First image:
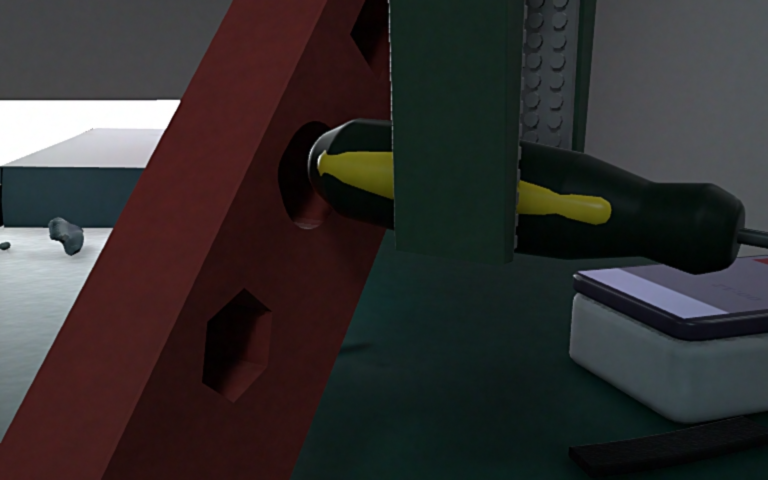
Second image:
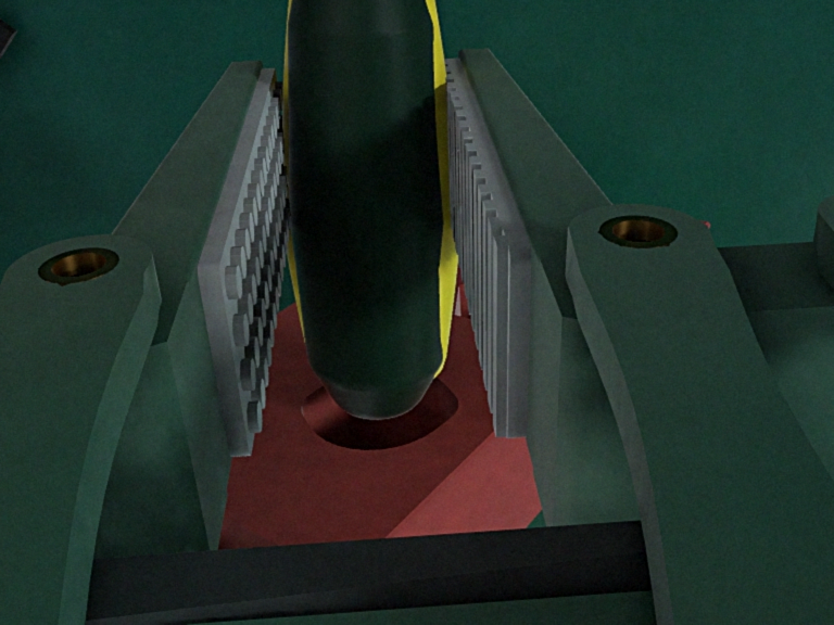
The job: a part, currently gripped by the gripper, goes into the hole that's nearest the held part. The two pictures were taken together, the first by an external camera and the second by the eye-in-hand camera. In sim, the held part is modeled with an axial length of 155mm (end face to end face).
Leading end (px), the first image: (321, 162)
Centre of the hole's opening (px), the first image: (313, 175)
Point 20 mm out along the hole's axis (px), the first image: (386, 183)
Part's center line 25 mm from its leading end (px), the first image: (411, 178)
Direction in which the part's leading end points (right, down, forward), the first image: [-0.83, -0.19, 0.53]
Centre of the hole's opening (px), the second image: (379, 404)
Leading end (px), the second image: (378, 404)
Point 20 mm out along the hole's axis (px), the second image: (367, 305)
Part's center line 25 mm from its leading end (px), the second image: (373, 270)
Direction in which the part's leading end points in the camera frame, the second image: [0.01, 0.90, 0.44]
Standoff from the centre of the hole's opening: 2.4 mm
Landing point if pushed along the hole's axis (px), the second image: (379, 415)
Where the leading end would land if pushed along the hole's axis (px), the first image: (313, 161)

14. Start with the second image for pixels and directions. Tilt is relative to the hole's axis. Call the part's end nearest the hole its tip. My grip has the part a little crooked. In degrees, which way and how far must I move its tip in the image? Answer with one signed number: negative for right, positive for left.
-4°

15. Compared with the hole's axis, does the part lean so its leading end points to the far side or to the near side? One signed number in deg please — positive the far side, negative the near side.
-2

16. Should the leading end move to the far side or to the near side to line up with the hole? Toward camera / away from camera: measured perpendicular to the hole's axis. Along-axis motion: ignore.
Far side

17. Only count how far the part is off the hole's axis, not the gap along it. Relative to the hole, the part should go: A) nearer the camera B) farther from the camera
B

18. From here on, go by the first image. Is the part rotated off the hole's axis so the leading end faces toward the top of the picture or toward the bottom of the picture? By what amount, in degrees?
3 degrees up

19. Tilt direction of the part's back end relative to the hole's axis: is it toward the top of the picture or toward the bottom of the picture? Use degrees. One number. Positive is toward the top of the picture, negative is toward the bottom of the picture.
-3
